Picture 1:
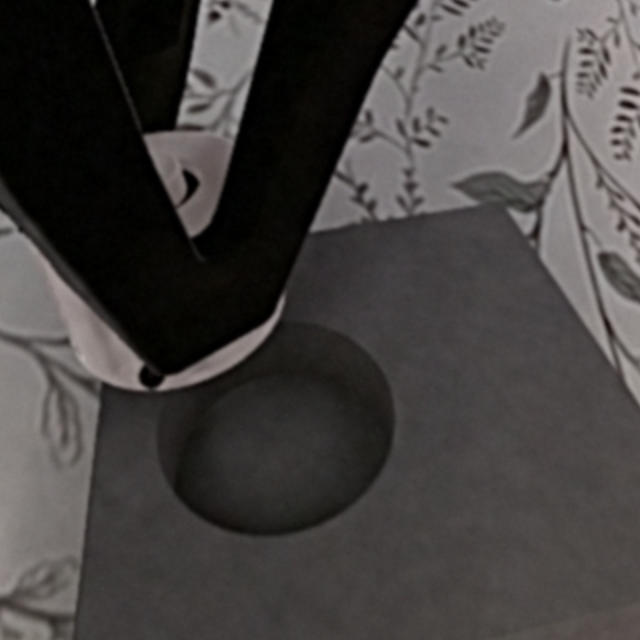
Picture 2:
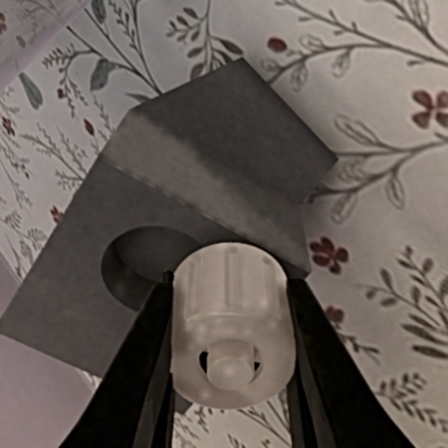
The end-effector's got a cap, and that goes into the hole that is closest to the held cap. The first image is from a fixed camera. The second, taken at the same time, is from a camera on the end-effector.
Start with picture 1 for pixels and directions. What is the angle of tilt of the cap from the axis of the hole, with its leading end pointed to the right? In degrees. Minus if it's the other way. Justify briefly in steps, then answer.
Leading end at (180, 301)
10 mm back along its center line: (162, 244)
If it were straight, that would be at (166, 245)
The difference has a component of 3.6 px to the left
At about 8.28 px/mm, that's 3.6 / 8.28 = 0.4 mm
Its back end leans asin(0.4 / 10) = 2° that way, so its leading end points to the right
Final answer: 2

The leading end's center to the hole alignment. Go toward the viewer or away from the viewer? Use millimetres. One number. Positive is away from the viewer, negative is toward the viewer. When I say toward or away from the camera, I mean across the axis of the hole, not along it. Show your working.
Picture 1: leading end at (180, 301), hole at (276, 412)
Picture 2: leading end at (229, 291), hole at (157, 273)
Let g be the gap along the axis, d the offset away from picture 1's camera, and s the offset to the right in picture 1
s ≈ -8.8 mm
In picture 1 it looks 16.1 mm out along the axis: 0.57 g + 0.82 d + 0.08 s = 16.1
In picture 2 it looks 17.7 mm across the axis (right is positive): 0.98 d - 0.2 s = 17.7
Solving: g = 6.1 mm, d = 16.3 mm
Final answer: -16.3

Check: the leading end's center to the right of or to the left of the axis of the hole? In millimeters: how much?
left, 8.8 mm

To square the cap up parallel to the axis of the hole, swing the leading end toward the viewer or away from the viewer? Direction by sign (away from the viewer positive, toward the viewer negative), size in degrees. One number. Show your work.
If it were straight, the cap would be seen about 45° from end-on
It's seen about 48° from end-on
Its back end leans 48 - 45 = 3° away from the viewer, so its leading end points toward the viewer
Final answer: 3

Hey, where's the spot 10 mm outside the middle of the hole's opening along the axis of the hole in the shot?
(268, 359)

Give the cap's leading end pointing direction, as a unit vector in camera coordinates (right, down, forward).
[0.10, 0.83, 0.55]

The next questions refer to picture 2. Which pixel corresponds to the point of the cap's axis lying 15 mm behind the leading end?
(230, 347)

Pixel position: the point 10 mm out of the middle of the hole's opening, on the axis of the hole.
(149, 305)

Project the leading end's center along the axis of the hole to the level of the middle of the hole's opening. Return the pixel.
(230, 272)

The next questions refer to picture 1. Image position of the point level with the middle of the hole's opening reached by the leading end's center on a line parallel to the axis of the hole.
(188, 331)

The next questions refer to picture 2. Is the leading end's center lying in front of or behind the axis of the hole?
in front

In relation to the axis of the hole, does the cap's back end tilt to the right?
yes

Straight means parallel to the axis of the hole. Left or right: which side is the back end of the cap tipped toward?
Right
